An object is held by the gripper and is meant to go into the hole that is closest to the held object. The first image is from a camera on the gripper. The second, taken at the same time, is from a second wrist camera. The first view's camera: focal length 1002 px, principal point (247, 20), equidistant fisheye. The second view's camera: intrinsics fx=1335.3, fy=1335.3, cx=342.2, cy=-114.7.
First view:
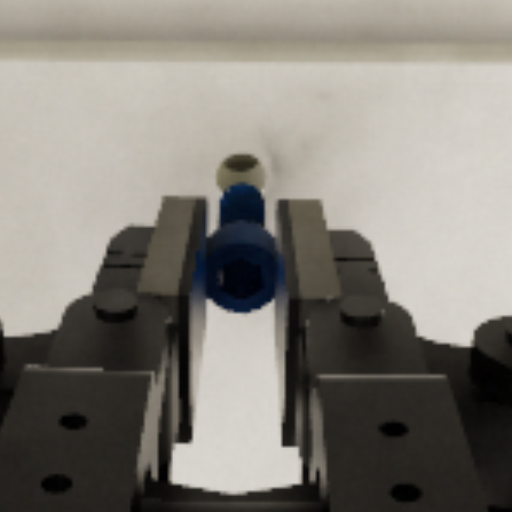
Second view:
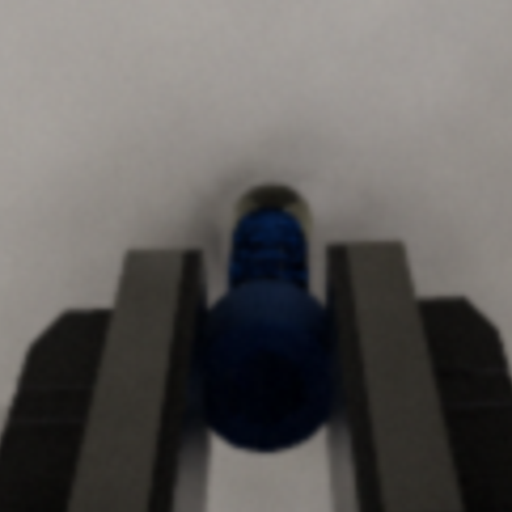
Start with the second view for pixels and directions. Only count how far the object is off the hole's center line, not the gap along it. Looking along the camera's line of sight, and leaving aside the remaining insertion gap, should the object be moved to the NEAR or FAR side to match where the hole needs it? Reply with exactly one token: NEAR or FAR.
FAR

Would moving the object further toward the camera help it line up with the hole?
No

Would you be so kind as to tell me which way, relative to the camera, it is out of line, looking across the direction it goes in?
Toward the camera
